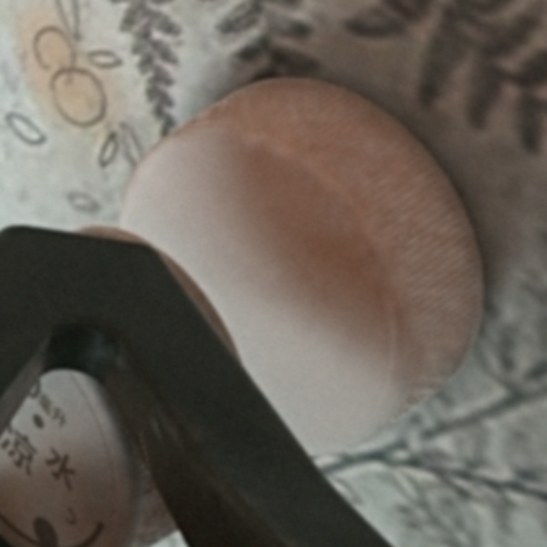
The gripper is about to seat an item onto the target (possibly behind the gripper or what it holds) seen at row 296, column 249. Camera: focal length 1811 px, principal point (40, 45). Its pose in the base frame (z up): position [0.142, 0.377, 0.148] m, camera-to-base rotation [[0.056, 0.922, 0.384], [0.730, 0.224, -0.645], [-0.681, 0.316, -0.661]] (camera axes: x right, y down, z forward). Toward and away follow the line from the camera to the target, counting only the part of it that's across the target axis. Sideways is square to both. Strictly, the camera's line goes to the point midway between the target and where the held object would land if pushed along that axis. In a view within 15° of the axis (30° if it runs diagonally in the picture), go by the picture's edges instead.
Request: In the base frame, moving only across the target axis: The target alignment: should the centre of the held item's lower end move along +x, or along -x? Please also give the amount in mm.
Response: +x, 4.8 mm

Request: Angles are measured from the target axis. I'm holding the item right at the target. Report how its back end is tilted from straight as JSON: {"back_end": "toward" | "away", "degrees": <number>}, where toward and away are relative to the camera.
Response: {"back_end": "away", "degrees": 2}

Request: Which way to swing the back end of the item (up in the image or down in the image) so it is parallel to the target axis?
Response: down

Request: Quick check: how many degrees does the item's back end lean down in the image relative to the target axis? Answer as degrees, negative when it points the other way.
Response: -3

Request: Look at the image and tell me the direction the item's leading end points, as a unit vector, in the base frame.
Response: [0.01, 0.07, -1.00]

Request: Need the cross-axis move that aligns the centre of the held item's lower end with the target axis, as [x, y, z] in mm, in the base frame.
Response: [4.8, -4.7, 0.0]

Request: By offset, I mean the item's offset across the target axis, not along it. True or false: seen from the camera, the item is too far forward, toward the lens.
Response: True

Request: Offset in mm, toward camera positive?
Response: 6.7 mm

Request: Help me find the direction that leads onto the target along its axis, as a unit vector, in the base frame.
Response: [0.00, 0.00, -1.00]

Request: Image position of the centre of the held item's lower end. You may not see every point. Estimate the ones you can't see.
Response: (139, 368)

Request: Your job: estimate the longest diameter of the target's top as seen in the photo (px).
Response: 362 px

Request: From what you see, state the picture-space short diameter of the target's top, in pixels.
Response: 246 px

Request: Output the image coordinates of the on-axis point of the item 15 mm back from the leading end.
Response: (22, 435)

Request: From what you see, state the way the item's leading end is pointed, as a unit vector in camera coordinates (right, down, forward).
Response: [0.73, -0.29, 0.62]

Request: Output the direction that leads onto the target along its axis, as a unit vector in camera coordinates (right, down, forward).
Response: [0.68, -0.32, 0.66]

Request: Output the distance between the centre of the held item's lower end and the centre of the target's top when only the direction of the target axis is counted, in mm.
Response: 23.5 mm

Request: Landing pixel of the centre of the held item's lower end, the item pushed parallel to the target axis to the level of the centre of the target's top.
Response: (285, 270)

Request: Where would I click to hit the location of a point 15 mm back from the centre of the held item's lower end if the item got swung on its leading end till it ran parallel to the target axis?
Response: (31, 441)
